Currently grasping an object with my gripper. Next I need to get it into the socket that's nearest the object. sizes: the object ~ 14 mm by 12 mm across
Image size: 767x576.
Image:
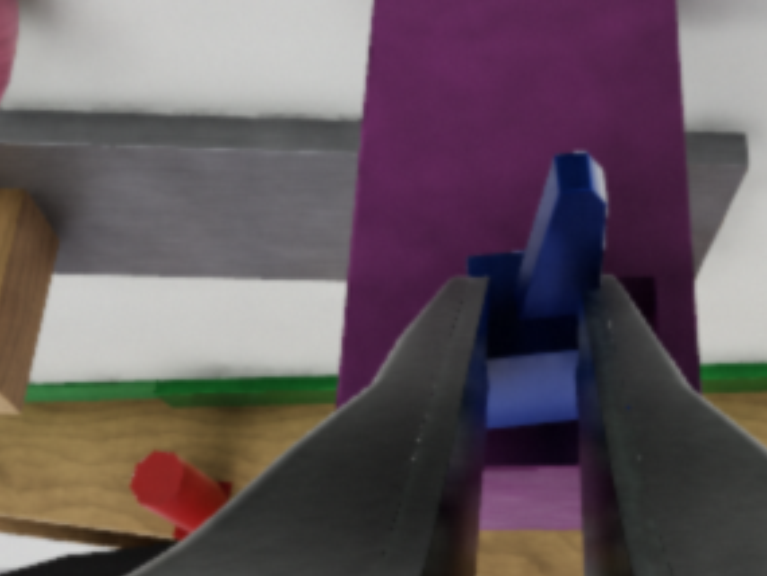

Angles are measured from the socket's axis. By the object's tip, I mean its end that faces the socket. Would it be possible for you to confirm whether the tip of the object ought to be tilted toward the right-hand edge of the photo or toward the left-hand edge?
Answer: It ought to be tilted toward the right-hand edge.

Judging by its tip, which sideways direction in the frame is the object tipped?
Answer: Left

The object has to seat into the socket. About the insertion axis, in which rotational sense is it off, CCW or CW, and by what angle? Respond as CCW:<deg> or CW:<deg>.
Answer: CCW:6

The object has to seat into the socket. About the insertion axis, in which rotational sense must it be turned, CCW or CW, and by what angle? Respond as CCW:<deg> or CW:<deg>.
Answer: CW:6

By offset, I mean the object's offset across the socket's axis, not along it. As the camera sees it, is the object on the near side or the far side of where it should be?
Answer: the near side

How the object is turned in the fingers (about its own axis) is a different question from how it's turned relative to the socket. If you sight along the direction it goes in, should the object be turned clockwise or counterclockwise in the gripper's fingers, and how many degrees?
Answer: Clockwise, 7 degrees

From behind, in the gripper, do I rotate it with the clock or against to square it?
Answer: with

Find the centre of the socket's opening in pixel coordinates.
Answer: x=595, y=330

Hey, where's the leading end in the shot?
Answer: x=536, y=376

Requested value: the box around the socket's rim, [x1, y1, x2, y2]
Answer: [531, 276, 660, 386]

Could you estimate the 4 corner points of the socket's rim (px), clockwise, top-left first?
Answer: x=532, y=278, x=655, y=276, x=660, y=385, x=531, y=386

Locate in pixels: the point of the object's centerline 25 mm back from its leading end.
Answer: x=533, y=306

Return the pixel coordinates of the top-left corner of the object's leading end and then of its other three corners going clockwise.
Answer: x=478, y=335, x=585, y=324, x=597, y=418, x=485, y=429

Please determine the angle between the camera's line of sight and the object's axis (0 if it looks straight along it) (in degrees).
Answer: 17

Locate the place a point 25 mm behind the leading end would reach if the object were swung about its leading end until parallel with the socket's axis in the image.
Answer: x=520, y=310

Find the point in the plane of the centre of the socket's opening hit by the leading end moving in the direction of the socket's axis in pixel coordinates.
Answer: x=537, y=377
